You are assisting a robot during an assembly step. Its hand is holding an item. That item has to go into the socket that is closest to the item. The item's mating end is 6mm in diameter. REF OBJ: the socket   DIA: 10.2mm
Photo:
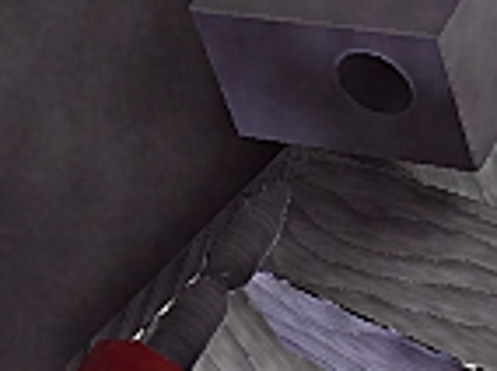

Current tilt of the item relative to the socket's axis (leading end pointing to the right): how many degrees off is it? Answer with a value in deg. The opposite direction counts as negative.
1
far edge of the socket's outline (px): [360, 104]
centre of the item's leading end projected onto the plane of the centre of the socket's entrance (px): [335, 104]
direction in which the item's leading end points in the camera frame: [0.47, -0.58, 0.67]
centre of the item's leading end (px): [282, 186]
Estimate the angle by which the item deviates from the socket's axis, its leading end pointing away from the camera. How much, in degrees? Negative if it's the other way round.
2
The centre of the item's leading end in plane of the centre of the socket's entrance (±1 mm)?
no
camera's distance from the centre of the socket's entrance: 22.1 cm
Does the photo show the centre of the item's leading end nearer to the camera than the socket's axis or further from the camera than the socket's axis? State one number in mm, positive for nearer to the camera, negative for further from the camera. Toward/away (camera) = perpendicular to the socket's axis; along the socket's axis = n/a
-8
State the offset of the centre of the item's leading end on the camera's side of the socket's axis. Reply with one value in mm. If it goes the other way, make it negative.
-8
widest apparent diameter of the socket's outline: 82 px
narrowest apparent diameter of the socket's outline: 51 px
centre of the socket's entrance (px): [374, 83]
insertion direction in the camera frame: [0.46, -0.61, 0.64]
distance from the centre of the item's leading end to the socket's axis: 8 mm
